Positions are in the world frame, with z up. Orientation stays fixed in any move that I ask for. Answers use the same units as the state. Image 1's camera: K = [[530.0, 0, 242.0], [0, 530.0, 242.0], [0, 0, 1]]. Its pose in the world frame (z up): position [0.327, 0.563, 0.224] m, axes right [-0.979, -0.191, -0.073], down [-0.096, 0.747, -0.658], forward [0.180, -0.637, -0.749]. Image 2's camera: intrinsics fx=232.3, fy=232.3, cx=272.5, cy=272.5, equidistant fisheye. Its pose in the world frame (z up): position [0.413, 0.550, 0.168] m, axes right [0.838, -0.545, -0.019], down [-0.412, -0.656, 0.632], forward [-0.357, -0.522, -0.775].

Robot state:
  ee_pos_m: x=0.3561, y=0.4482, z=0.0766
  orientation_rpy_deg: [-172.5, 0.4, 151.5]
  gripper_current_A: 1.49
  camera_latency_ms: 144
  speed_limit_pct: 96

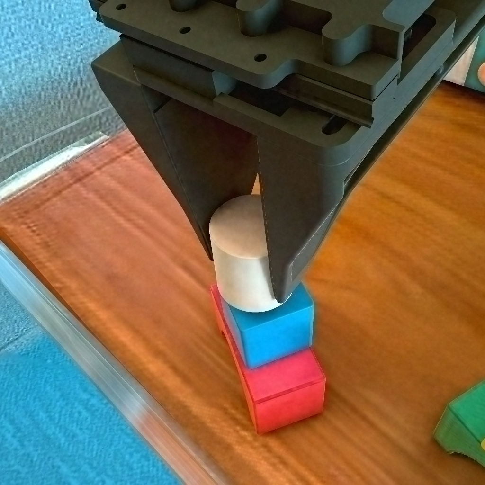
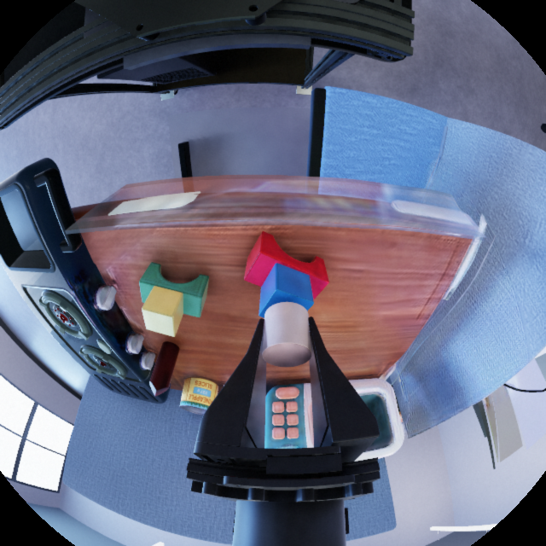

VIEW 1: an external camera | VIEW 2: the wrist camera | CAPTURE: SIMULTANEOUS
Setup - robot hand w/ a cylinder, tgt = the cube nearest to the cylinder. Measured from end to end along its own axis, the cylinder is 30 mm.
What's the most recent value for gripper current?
1.49 A

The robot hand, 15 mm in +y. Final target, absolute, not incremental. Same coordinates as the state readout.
x=0.3561, y=0.4632, z=0.0766

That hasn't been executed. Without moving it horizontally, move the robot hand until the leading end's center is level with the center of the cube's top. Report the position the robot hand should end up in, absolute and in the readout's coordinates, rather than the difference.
x=0.3561, y=0.4482, z=0.0681
